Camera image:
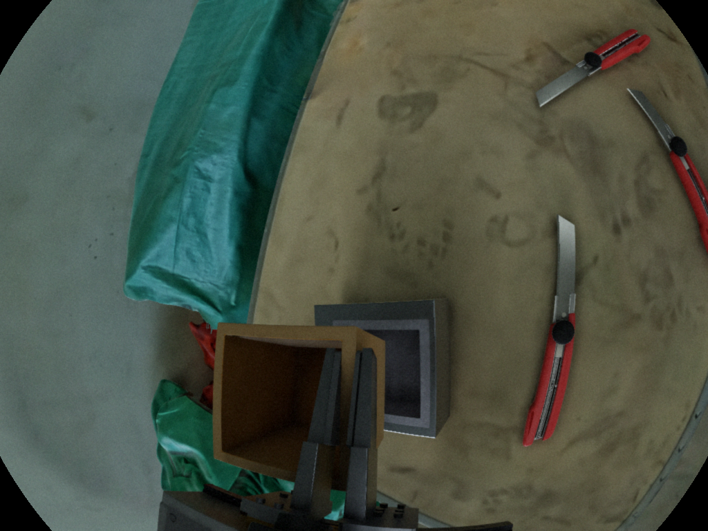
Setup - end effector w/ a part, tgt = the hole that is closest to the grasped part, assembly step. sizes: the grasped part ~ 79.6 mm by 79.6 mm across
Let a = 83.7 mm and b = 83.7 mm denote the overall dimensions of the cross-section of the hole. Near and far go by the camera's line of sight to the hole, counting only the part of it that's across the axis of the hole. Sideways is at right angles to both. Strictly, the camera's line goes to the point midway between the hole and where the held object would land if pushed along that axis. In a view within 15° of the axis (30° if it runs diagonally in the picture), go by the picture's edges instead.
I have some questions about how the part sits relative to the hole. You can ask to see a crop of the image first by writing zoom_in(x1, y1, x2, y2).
zoom_in(170, 210, 460, 500)
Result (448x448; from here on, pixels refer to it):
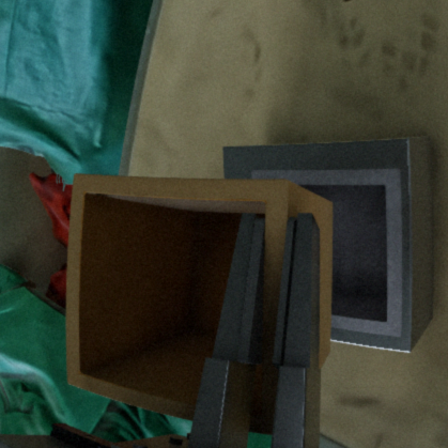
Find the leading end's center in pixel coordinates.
(256, 275)
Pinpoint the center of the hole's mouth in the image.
(322, 251)
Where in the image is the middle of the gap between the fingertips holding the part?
(281, 225)
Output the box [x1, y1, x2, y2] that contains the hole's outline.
[263, 183, 387, 322]
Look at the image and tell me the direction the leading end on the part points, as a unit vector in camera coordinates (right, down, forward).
[0.24, 0.33, 0.91]
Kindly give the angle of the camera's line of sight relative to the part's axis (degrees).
18 degrees
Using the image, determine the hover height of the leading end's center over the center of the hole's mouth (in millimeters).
52.6 mm
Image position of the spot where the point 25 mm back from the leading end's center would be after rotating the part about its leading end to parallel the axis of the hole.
(225, 288)
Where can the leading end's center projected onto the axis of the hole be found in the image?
(273, 276)
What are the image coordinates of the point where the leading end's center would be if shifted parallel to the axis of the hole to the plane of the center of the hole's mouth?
(306, 252)
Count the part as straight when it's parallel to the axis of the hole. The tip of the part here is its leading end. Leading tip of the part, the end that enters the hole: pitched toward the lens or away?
Away
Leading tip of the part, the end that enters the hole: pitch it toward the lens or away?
Toward the lens
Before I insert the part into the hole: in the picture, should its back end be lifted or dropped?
Dropped
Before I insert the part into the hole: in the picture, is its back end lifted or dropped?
Lifted
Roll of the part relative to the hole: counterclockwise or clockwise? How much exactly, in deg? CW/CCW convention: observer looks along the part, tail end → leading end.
Counterclockwise, 1 degree
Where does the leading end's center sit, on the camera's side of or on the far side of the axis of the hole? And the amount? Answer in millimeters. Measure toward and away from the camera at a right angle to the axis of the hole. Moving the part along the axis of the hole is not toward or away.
Far side, 10.2 mm
